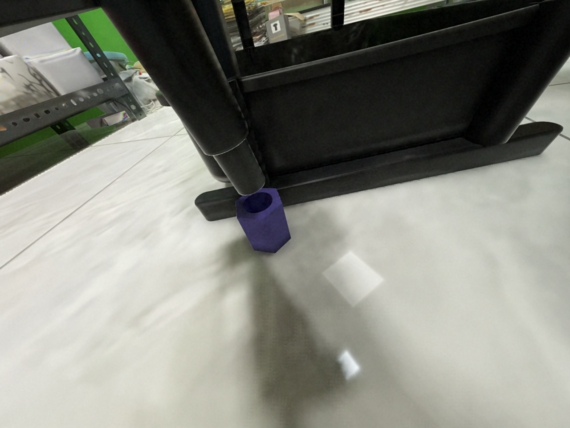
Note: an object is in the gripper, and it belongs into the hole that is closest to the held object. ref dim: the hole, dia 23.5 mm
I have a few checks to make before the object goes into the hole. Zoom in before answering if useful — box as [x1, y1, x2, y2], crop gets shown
[100, 10, 350, 260]
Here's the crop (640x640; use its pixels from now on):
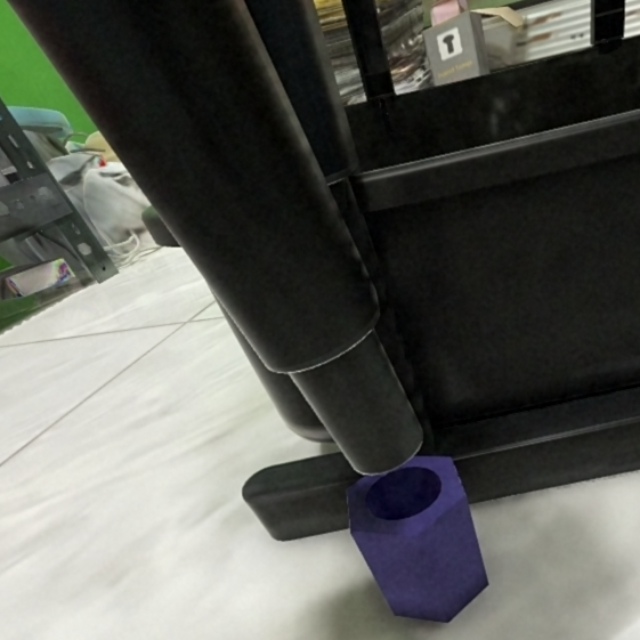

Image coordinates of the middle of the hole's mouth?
[403, 491]

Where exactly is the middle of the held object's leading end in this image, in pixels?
[388, 448]

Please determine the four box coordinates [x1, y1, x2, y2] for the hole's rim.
[365, 466, 441, 520]

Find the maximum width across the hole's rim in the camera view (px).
80

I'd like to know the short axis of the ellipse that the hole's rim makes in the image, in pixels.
49

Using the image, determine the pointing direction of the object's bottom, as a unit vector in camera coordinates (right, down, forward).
[0.30, 0.63, 0.71]

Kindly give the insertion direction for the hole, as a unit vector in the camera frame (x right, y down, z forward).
[0.18, 0.69, 0.70]

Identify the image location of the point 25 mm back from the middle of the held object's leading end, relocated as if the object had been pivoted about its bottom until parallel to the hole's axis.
[355, 364]

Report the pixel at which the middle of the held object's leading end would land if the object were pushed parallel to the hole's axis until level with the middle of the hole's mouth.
[404, 491]

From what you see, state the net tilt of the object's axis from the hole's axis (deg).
8
